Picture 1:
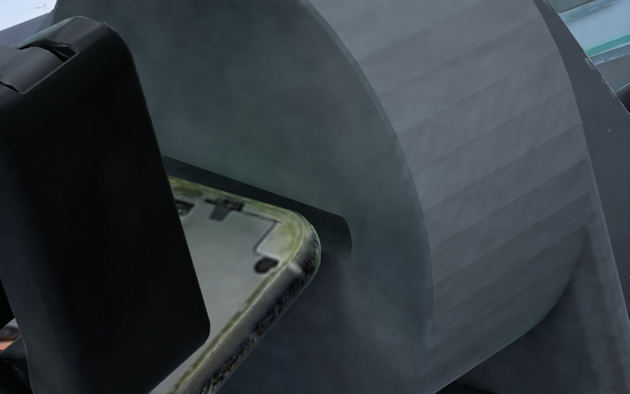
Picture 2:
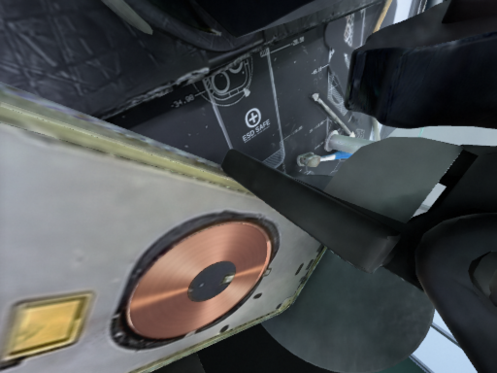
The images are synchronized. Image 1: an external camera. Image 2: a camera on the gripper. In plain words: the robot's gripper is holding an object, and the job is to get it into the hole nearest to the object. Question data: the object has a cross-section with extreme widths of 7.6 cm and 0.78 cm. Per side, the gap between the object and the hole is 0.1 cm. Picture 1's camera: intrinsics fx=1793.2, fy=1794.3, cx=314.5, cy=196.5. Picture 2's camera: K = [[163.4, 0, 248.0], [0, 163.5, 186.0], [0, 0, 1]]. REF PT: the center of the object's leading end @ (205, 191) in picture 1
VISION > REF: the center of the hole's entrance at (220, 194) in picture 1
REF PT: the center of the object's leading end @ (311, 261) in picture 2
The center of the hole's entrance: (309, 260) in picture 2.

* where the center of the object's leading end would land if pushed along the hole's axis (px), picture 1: (214, 187)
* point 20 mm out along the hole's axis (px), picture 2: (303, 268)
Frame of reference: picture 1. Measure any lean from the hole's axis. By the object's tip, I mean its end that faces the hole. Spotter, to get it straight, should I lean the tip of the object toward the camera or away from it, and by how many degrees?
Away from the camera, 6°
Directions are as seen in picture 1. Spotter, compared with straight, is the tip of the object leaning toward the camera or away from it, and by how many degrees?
Toward the camera, 6°
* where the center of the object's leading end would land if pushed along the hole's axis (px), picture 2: (312, 260)
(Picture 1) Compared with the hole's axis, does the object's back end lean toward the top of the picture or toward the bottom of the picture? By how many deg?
18 degrees down
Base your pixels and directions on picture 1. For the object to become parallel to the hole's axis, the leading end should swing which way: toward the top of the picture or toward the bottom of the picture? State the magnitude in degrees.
18 degrees down
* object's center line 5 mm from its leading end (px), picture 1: (190, 207)
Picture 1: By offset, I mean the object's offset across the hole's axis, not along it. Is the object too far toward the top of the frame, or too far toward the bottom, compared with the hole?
Too far toward the top
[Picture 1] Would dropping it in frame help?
Yes
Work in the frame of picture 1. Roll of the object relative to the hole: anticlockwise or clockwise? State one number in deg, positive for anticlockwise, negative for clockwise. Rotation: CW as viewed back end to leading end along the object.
-1
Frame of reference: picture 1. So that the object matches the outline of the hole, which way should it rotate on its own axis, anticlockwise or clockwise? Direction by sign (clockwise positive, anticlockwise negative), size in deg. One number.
-1
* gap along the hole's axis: 2.7 mm
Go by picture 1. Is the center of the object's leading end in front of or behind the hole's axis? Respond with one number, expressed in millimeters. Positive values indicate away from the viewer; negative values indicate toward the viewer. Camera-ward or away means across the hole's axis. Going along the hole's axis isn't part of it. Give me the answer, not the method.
+0.6
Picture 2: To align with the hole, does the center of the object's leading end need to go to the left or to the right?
left
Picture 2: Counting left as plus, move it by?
2.0 mm
